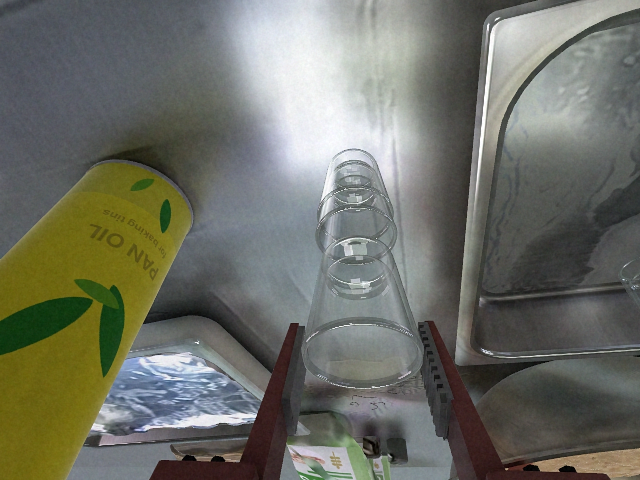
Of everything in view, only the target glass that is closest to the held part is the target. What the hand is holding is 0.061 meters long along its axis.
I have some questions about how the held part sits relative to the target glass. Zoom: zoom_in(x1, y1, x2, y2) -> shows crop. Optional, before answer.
zoom_in(190, 140, 510, 460)
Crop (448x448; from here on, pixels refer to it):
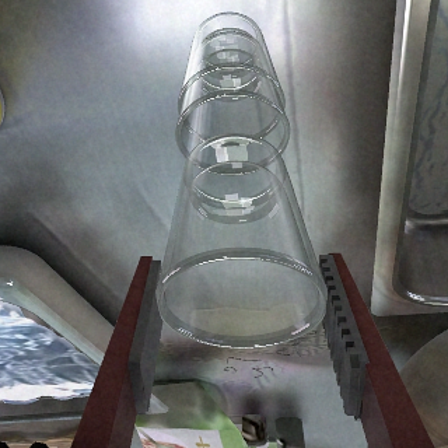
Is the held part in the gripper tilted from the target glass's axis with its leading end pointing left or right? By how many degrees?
0°
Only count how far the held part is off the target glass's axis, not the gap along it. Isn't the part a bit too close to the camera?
Yes
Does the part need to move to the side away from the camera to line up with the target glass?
Yes
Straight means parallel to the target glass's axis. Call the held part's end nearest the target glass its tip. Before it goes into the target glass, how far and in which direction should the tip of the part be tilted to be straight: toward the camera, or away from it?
5° toward the camera
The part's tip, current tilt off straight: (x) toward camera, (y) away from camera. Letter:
y
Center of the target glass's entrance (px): (232, 138)
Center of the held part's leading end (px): (233, 170)
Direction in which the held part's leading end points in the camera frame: [0.05, -0.64, 0.77]
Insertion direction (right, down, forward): [0.05, -0.69, 0.72]
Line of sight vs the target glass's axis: 44°
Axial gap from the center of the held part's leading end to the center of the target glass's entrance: 26.5 mm
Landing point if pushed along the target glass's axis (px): (231, 125)
